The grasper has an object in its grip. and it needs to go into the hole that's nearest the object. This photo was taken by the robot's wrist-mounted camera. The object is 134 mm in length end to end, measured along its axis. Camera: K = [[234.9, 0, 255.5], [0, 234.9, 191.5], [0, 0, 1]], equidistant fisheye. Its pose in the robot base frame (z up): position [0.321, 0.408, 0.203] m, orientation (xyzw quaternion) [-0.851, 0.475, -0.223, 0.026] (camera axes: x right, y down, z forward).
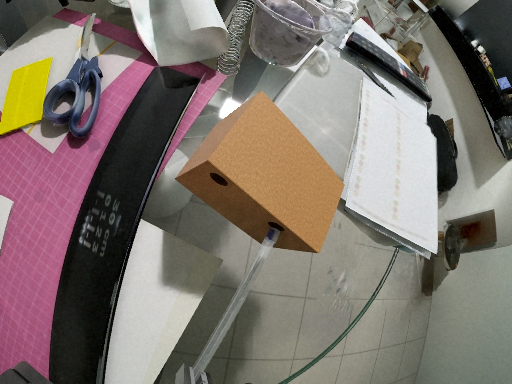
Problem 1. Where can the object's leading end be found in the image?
(275, 229)
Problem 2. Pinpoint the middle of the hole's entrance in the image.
(276, 226)
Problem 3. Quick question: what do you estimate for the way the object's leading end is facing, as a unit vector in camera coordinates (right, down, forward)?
[0.45, -0.79, 0.42]
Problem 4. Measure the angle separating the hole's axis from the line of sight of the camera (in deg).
71°
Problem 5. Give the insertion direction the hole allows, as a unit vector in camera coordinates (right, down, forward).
[0.45, -0.80, 0.40]
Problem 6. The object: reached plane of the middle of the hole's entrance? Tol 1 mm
yes
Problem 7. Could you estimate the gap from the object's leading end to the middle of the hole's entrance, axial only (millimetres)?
0.0 mm
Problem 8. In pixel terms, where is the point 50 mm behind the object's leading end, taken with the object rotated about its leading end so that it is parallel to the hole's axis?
(241, 295)
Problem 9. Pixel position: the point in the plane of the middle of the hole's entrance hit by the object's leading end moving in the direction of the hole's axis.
(275, 229)
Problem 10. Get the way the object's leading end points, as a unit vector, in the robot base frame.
[1.00, -0.01, -0.01]
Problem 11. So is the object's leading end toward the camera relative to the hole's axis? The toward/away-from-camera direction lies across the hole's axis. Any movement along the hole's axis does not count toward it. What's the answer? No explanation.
no
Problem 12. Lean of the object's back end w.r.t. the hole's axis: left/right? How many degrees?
0°
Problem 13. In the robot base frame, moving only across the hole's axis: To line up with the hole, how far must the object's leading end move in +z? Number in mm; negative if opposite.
6.2
